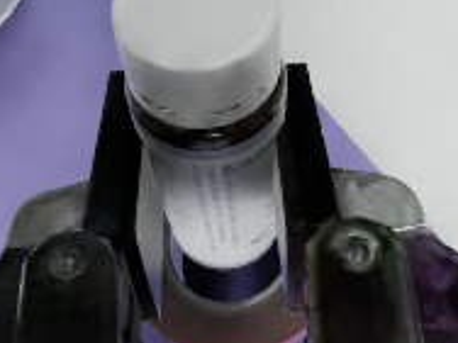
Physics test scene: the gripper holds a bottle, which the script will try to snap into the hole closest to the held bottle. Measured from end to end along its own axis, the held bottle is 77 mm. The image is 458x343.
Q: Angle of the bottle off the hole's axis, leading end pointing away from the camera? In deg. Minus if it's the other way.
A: -4.7

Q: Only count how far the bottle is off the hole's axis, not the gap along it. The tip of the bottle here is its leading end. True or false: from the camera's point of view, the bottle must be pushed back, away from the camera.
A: False

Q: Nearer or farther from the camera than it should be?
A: farther
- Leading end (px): (226, 223)
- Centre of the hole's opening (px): (229, 243)
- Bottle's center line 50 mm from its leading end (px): (209, 110)
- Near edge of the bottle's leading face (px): (236, 272)

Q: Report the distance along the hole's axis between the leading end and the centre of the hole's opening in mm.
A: Unclear when looking along the axis: about 0 to 6 mm. A side view would settle it.
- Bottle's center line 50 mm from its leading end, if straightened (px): (208, 134)
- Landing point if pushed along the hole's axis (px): (226, 225)
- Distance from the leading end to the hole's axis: 4.4 mm
